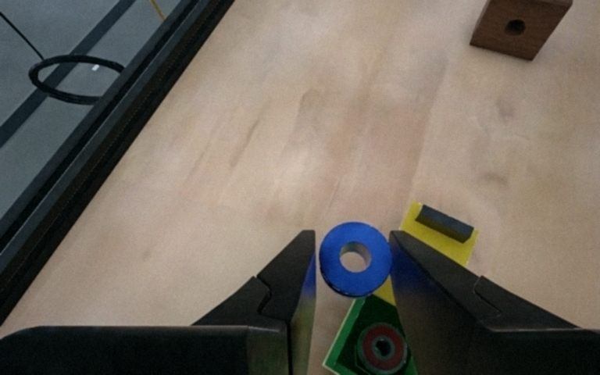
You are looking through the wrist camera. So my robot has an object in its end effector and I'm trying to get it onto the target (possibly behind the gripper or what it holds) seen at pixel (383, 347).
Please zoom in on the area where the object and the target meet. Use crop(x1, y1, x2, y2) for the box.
crop(250, 155, 470, 375)
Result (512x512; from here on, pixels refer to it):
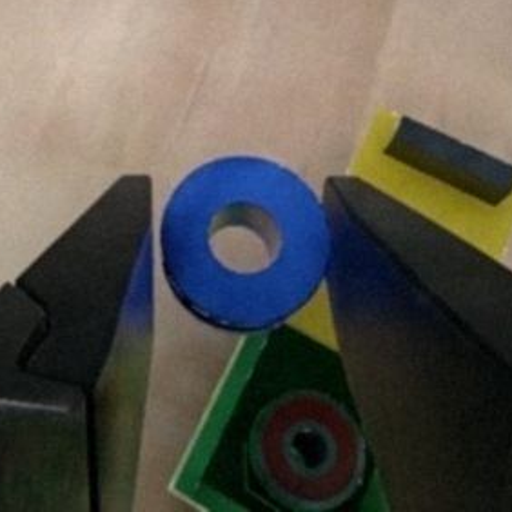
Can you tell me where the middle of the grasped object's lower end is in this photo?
(236, 257)
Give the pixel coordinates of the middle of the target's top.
(309, 448)
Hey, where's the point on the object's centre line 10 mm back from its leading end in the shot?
(242, 243)
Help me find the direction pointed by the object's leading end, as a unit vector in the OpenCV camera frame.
[0.06, 0.38, 0.92]
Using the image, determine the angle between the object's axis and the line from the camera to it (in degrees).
11
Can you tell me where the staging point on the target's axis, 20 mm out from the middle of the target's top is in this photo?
(333, 441)
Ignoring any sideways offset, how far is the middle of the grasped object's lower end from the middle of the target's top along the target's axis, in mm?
Can't tell exactly from nearly end-on: about 31 to 48 mm. A look from the side would settle it.
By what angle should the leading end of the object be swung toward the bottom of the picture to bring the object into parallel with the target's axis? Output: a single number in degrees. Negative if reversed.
5
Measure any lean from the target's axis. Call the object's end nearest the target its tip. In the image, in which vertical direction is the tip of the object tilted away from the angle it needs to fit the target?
Up
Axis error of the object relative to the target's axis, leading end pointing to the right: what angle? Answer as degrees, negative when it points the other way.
2
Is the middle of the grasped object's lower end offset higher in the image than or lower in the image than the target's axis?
Higher
